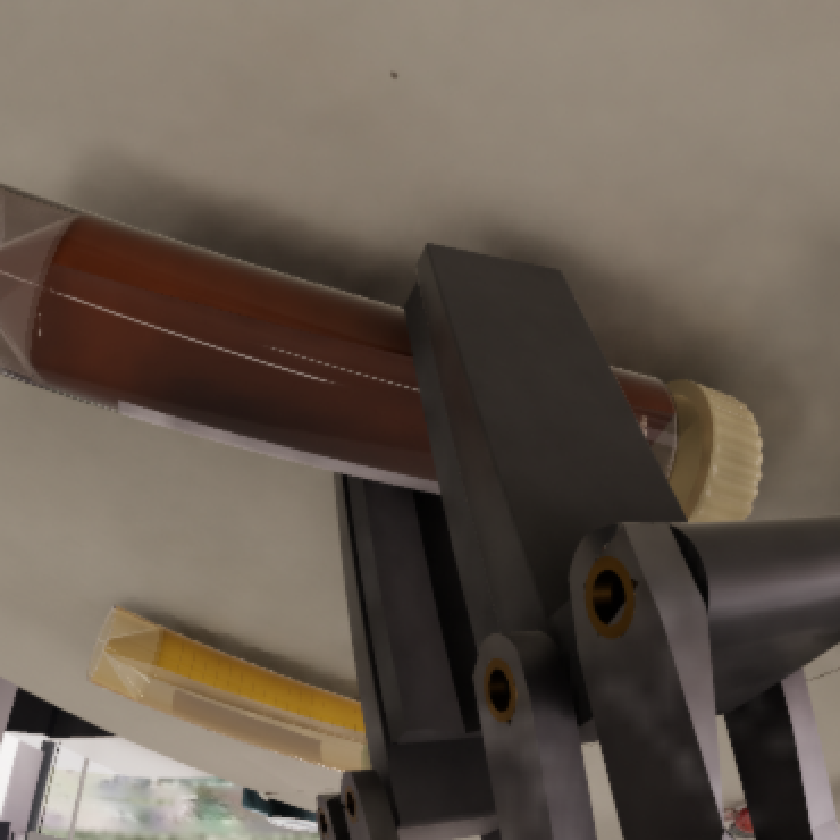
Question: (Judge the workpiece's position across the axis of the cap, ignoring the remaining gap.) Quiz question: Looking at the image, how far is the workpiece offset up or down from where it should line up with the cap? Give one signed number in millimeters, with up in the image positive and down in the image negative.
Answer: +1.8 mm
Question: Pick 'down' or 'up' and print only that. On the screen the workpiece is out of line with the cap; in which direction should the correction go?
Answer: down
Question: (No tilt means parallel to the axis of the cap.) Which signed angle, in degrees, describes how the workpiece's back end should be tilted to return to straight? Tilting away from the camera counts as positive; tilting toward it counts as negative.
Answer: +3°
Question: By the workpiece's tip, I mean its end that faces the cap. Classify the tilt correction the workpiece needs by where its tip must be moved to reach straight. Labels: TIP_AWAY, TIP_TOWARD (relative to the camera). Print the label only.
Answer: TIP_TOWARD
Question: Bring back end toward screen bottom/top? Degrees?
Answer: Toward screen top, 6°
